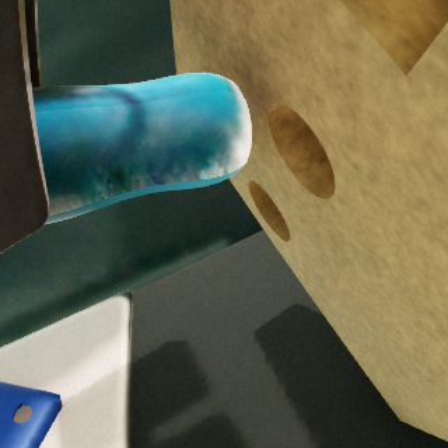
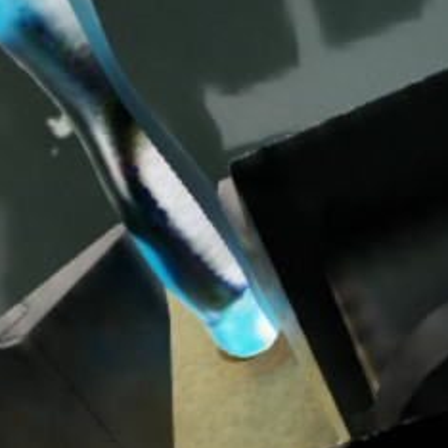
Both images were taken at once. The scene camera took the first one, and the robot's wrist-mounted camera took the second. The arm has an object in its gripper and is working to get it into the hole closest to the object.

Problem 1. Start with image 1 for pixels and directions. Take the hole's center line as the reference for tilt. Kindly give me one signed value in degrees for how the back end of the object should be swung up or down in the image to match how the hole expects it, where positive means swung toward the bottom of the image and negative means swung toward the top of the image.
+19.5°
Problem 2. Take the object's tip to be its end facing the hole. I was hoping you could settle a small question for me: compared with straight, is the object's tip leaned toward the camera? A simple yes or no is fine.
No
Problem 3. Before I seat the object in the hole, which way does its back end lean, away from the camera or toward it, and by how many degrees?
Toward the camera, by 8.6 degrees.
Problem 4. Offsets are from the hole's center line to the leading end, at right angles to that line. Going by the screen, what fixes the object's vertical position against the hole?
Bring it lower
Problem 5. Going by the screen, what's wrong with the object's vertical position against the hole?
It's high
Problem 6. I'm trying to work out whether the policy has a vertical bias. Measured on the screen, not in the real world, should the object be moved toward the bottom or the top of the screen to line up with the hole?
Bottom
